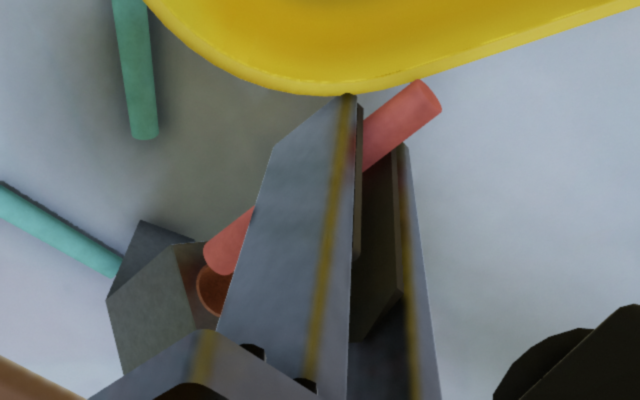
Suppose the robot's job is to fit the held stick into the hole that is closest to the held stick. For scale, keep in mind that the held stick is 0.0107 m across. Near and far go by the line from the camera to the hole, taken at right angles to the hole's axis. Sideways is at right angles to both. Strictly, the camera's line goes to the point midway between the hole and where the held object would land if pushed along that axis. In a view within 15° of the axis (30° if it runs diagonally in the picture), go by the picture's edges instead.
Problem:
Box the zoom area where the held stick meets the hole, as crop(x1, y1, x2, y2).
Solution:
crop(140, 220, 300, 380)
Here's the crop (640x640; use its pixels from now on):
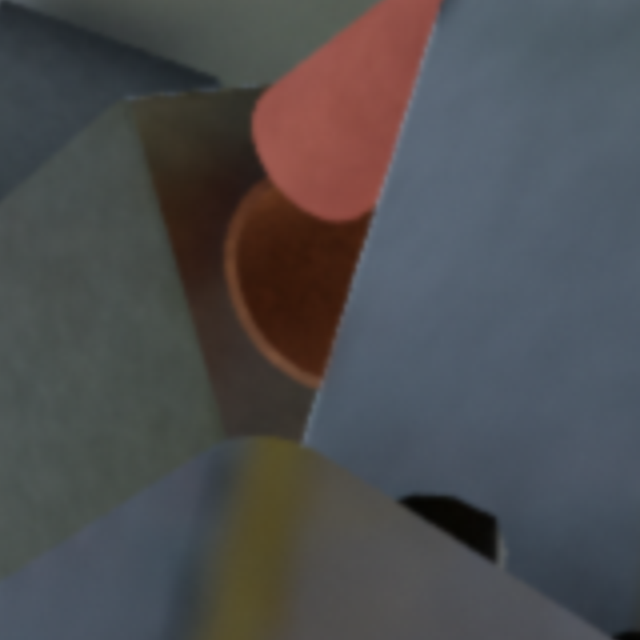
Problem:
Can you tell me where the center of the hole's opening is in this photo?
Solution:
(333, 277)
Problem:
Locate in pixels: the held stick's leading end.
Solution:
(311, 155)
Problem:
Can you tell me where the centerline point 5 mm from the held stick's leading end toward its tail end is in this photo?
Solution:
(358, 118)
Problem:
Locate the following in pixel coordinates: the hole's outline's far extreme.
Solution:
(401, 226)
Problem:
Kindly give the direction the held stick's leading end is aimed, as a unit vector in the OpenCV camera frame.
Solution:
[-0.72, 0.54, 0.44]
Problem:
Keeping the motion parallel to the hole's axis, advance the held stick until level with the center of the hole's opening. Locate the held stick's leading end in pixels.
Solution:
(270, 185)
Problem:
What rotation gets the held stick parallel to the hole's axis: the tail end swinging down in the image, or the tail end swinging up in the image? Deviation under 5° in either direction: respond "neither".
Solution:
neither
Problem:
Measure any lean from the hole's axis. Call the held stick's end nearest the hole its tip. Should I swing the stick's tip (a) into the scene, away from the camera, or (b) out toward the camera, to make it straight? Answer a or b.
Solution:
a
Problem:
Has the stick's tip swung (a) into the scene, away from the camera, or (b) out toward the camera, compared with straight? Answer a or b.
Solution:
b
